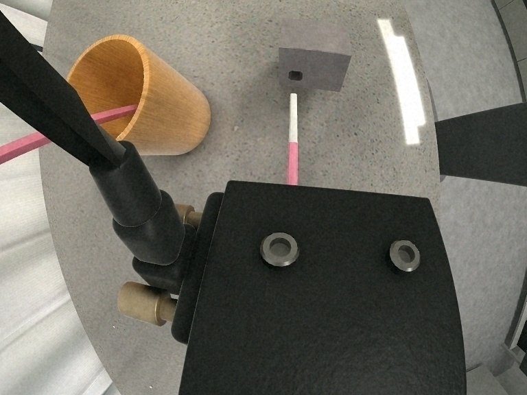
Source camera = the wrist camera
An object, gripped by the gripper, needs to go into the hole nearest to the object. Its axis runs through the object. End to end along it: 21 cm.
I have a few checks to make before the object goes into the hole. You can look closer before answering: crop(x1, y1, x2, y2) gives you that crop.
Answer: crop(240, 30, 340, 130)
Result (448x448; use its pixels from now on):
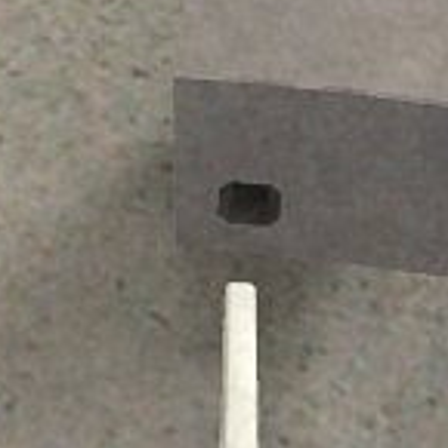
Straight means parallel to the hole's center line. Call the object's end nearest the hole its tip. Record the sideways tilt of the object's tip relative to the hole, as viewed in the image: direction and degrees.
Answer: Left, 4°
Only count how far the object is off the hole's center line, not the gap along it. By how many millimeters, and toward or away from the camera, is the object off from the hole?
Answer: 5.6 mm toward the camera.
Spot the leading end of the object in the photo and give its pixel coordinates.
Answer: x=239, y=288
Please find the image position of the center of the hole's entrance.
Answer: x=249, y=204
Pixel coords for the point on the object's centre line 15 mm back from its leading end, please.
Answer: x=239, y=364
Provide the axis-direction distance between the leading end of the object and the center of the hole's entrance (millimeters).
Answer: 24.1
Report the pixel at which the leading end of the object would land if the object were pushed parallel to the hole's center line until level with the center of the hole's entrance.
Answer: x=248, y=182
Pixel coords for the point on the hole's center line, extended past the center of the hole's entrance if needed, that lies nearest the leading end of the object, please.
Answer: x=240, y=309
